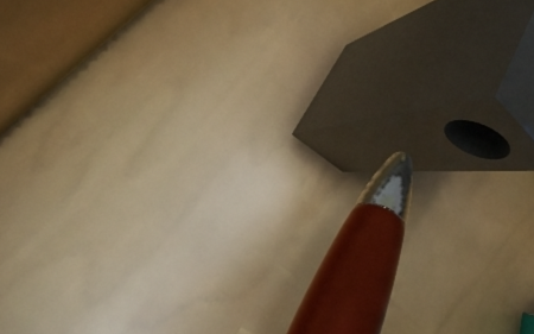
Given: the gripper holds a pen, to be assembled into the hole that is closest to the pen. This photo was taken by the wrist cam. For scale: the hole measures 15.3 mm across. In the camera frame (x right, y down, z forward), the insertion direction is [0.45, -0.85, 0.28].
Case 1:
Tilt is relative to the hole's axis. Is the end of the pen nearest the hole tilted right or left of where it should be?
left
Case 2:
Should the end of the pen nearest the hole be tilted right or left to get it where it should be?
right
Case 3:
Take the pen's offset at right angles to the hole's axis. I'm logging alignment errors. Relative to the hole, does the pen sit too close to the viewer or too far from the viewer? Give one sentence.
It sits too close to the viewer.
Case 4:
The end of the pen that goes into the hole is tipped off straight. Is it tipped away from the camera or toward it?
away
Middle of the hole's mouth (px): (476, 140)
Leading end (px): (402, 157)
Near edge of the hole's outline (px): (485, 125)
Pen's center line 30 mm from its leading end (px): (346, 297)
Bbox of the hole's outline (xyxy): [443, 119, 510, 159]
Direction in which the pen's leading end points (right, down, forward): [0.34, -0.76, 0.56]
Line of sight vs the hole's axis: 63°
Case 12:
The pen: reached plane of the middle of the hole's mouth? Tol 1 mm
No
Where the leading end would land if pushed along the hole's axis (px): (432, 99)
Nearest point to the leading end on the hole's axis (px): (450, 196)
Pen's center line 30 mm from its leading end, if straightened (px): (330, 299)
